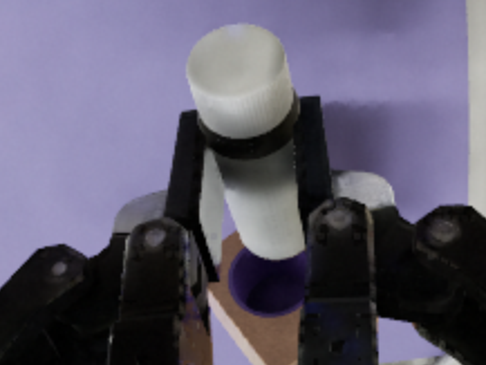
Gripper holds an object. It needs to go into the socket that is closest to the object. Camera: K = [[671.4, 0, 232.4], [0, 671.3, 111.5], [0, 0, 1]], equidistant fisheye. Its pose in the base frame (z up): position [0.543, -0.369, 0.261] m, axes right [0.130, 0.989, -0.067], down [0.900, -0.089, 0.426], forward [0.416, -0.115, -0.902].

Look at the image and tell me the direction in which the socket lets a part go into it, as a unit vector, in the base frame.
[0.90, 0.03, -0.43]
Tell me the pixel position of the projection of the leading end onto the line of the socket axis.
(259, 233)
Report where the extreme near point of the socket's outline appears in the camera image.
(281, 311)
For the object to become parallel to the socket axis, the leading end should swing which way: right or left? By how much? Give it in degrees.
Left, 0.7°
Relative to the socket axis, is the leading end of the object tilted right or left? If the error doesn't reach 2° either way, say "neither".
neither
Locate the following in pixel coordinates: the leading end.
(278, 226)
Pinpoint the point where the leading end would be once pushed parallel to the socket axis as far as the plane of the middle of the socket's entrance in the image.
(289, 270)
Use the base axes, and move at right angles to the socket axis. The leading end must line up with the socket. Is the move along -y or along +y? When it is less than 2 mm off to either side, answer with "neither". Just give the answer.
-y
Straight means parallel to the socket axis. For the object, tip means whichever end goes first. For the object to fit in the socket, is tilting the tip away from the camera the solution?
No
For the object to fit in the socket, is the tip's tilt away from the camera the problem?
Yes
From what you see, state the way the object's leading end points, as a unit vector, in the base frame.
[0.88, 0.03, -0.48]
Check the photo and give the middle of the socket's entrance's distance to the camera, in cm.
23.0 cm
